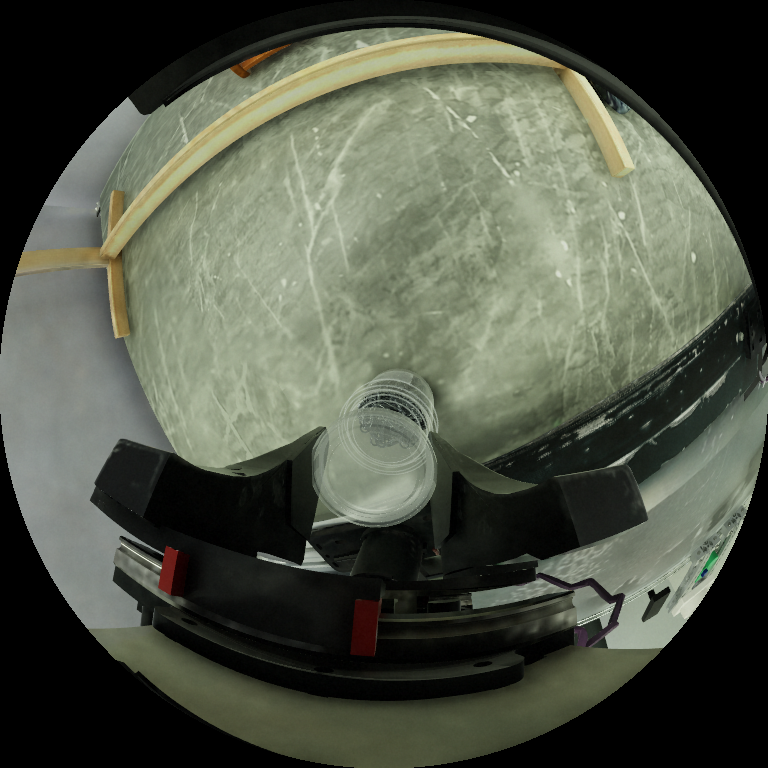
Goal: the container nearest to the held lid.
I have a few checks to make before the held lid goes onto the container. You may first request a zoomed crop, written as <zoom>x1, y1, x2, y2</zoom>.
<zoom>270, 360, 480, 570</zoom>
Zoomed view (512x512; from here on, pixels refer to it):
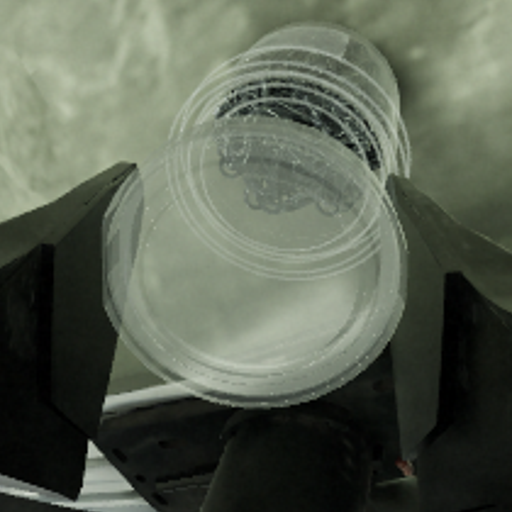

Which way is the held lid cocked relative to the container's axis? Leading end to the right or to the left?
left

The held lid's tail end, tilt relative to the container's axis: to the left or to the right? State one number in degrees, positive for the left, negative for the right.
-5

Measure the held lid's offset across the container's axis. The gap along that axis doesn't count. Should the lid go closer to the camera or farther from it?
Closer

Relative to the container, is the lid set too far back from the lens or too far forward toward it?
Too far back from the lens, 2.7 mm.

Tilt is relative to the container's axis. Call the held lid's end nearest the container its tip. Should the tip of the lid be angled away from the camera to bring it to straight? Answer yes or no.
no

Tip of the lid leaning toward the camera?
No
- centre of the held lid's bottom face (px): (254, 257)
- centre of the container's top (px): (282, 180)
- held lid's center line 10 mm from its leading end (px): (250, 278)
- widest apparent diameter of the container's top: 204 px
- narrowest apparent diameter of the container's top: 176 px
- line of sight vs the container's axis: 30°
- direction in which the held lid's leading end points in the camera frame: [0.04, -0.11, 0.99]
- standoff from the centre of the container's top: 28.9 mm
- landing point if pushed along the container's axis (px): (281, 190)
